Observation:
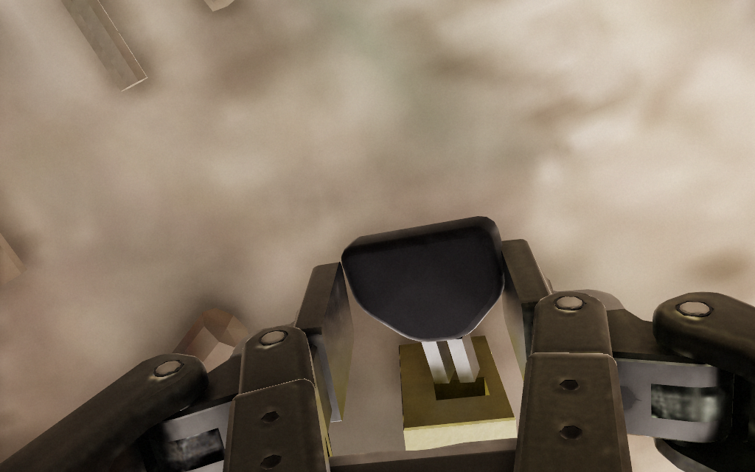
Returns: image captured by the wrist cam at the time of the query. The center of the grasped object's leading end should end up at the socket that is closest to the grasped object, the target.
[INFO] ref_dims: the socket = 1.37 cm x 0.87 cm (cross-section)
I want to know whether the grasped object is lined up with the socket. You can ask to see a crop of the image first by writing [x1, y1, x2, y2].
[320, 180, 570, 430]
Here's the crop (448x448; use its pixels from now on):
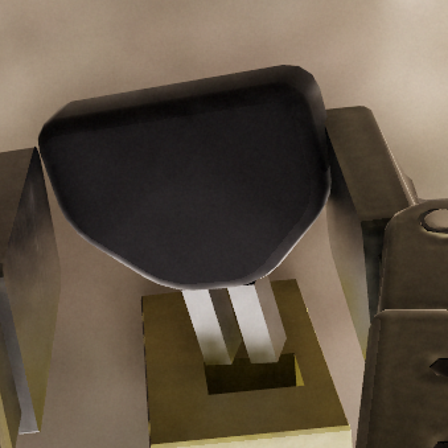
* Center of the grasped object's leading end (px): (246, 351)
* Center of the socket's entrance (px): (252, 373)
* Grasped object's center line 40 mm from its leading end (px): (169, 105)
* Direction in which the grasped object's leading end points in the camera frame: [0.30, 0.91, 0.29]
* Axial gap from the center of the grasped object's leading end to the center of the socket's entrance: 3 mm
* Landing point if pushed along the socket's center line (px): (247, 366)

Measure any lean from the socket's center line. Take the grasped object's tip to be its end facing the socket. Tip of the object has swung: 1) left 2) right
2

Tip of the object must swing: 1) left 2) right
1

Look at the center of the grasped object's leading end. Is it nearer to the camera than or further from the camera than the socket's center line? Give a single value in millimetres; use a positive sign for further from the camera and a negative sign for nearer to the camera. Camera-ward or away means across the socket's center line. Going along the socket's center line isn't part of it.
2

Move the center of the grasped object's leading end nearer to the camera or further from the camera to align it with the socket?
Nearer

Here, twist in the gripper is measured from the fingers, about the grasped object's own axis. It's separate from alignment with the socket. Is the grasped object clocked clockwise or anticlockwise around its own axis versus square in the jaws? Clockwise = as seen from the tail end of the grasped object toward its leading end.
Clockwise

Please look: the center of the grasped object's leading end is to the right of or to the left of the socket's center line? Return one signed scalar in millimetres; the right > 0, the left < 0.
-1

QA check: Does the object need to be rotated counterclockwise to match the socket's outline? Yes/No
Yes

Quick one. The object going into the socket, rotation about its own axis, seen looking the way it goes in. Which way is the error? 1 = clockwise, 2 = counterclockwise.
1
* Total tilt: 10.8 degrees
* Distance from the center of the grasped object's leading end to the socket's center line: 2 mm
